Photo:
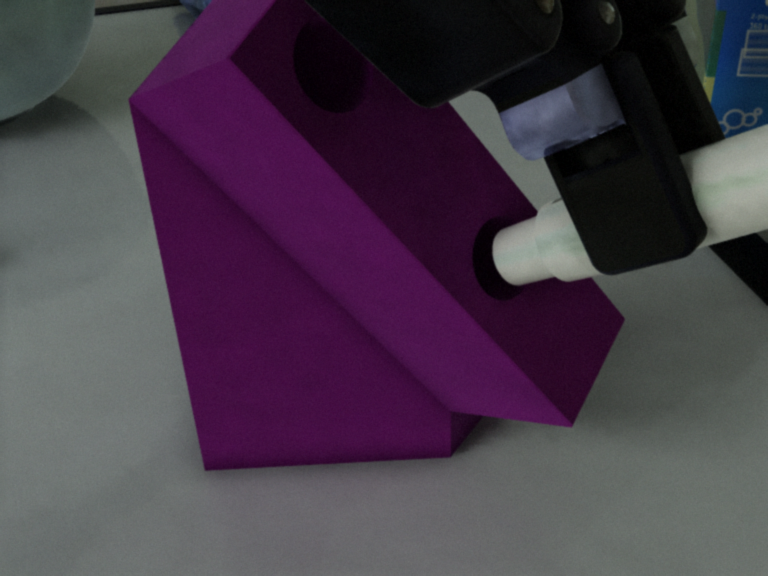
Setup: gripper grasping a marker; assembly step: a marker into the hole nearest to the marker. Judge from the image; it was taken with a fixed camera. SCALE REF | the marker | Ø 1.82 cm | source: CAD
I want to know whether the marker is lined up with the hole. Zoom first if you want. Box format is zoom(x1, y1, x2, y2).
zoom(418, 70, 768, 420)
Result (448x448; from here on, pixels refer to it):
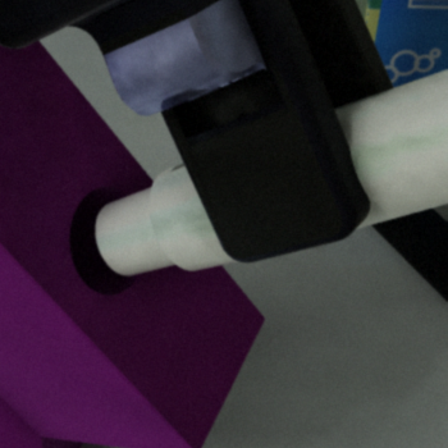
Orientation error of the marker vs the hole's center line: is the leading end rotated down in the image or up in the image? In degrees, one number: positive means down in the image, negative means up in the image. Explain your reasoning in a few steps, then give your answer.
Leading end at (117, 240)
50 mm back along its center line: (380, 158)
If it were straight, that would be at (369, 227)
The difference has a component of 69.4 px up in the image
At about 6.94 px/mm, that's 69.4 / 6.94 = 10.0 mm
Its back end leans asin(10.0 / 50) = 12° that way, so its leading end points down in the image
=> 12
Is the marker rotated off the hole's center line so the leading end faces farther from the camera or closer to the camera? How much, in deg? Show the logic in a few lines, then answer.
If it were straight, the marker would be seen about 46° from end-on
It's seen about 53° from end-on
Its back end leans 53 - 46 = 7° farther from the camera, so its leading end points closer to the camera
=> 7 degrees closer
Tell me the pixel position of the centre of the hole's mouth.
(109, 240)
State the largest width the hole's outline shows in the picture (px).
109
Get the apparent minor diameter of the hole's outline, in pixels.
77
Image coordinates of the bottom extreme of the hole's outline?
(111, 295)
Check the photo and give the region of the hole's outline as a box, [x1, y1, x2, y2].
[69, 186, 146, 295]
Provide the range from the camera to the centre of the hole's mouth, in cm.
21.7 cm
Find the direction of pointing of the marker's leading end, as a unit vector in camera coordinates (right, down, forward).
[-0.67, 0.22, 0.71]
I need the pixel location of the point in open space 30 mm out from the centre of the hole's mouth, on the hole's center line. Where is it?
(245, 234)
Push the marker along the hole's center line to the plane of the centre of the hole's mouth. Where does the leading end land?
(107, 240)
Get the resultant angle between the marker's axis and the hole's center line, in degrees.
13
